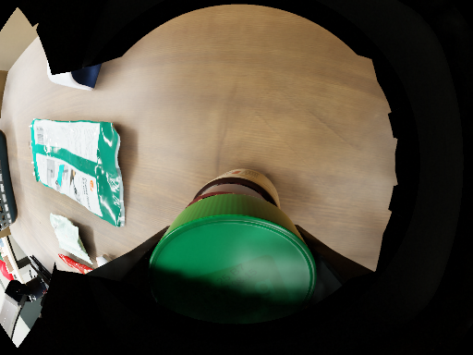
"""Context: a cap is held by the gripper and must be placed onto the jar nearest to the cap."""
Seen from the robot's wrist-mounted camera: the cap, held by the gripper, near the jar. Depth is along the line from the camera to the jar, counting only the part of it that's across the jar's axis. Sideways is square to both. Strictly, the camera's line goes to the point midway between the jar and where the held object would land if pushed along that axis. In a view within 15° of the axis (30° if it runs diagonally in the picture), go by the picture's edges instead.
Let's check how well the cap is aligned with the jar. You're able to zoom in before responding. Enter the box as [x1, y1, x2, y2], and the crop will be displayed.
[90, 105, 340, 355]
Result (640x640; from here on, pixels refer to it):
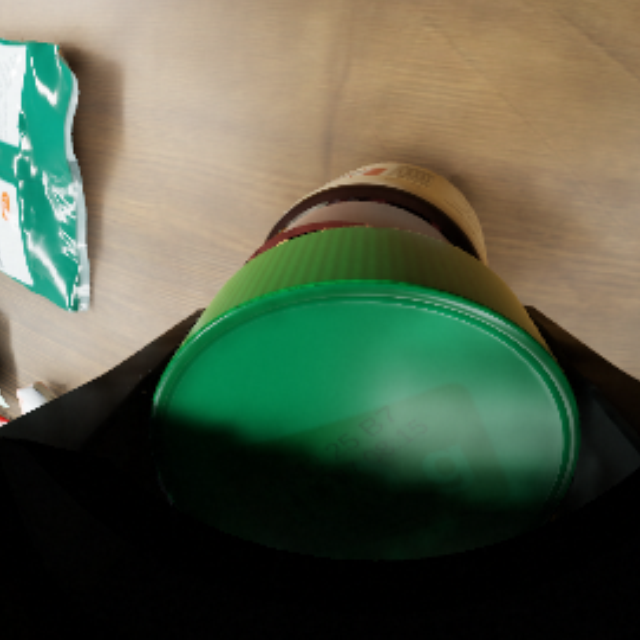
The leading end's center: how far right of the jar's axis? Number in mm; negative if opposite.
8
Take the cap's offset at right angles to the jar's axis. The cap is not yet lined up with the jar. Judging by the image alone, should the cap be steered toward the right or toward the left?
Toward the left
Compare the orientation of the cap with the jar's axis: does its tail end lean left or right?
Right
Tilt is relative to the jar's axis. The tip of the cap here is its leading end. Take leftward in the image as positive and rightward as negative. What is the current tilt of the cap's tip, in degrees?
10°
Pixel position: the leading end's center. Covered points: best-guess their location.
(366, 396)
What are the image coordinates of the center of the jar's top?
(344, 347)
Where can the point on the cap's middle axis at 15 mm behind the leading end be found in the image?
(364, 447)
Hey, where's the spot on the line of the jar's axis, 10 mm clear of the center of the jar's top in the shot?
(333, 369)
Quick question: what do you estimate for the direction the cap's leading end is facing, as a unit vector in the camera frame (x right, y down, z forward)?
[0.00, -0.18, 0.98]
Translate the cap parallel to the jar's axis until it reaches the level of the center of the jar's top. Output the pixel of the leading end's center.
(382, 351)
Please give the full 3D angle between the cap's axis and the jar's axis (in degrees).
11
